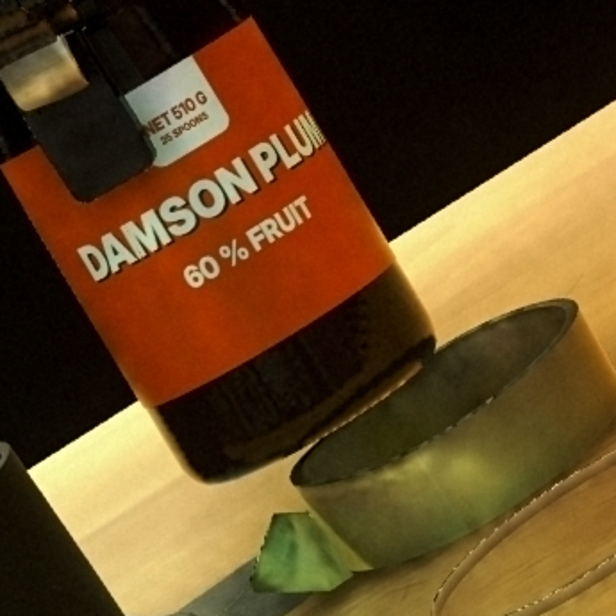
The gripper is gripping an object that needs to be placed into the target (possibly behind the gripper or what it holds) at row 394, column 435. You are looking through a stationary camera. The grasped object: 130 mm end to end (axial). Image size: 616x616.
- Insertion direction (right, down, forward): [0.53, 0.82, 0.20]
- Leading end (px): (323, 421)

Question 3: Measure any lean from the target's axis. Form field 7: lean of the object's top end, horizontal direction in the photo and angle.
Right, 3°

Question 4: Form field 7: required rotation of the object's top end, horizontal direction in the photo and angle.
Left, 3°
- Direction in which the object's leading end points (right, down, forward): [0.50, 0.86, 0.11]
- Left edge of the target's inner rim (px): (305, 481)
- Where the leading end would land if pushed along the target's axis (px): (337, 441)
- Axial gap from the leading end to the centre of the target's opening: 6.2 mm

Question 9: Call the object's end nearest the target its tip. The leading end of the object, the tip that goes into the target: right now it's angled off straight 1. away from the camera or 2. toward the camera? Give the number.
2

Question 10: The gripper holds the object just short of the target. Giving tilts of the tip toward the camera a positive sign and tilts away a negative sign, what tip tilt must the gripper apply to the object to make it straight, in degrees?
-5°

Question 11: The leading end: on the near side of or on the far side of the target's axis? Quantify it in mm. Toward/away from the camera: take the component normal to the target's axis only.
Far side, 17.2 mm

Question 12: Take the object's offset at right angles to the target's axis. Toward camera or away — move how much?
17.2 mm toward the camera.
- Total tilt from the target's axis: 6°
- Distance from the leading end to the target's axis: 31.6 mm
